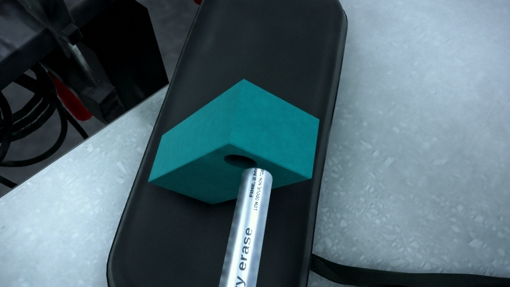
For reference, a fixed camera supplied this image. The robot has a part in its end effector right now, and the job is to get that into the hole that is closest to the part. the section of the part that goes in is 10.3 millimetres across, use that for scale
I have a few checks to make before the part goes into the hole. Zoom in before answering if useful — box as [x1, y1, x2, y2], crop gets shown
[190, 117, 360, 287]
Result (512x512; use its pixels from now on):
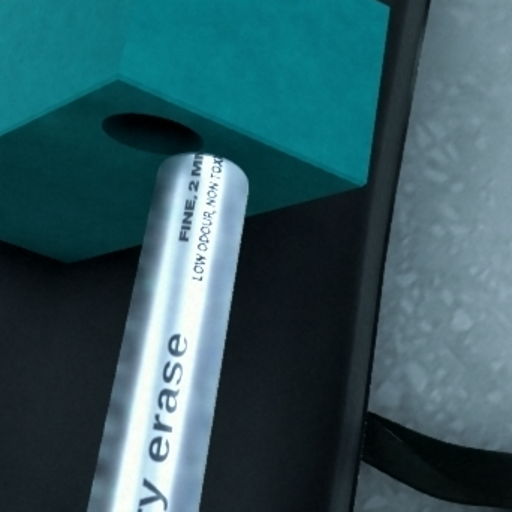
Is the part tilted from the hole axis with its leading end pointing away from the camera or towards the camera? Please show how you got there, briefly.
If it were straight, the part would be seen about 71° from end-on
It's seen about 59° from end-on
Its back end leans 71 - 59 = 12° towards the camera, so its leading end points away from the camera
So: Away
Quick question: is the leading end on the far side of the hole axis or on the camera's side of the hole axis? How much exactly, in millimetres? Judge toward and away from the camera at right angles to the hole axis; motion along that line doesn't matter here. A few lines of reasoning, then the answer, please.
Leading end at (204, 174), hole at (152, 134)
Gap along the axis ≈ 5.7 mm
Pushed straight in, it lands at (213, 127)
Its miss has a component of 19.6 px towards the camera
Scale that way ≈ 3.13 px/mm
Offset = 19.6 / 3.13 = 6.3 mm
So: Camera's side, 6.3 mm
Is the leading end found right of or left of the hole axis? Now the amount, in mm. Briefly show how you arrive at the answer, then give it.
Leading end at (204, 174), hole at (152, 134)
Gap along the axis ≈ 5.7 mm
Pushed straight in, it lands at (213, 127)
Its miss has a component of 57.9 px right
Scale that way ≈ 8.6 px/mm
Offset = 57.9 / 8.6 = 6.7 mm
So: Right, 6.7 mm
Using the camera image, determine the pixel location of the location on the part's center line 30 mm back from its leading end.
(156, 435)
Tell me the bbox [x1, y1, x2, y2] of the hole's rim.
[101, 113, 203, 155]
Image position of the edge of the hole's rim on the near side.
(155, 115)
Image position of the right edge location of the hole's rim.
(203, 145)
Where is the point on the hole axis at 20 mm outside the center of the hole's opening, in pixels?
(117, 299)
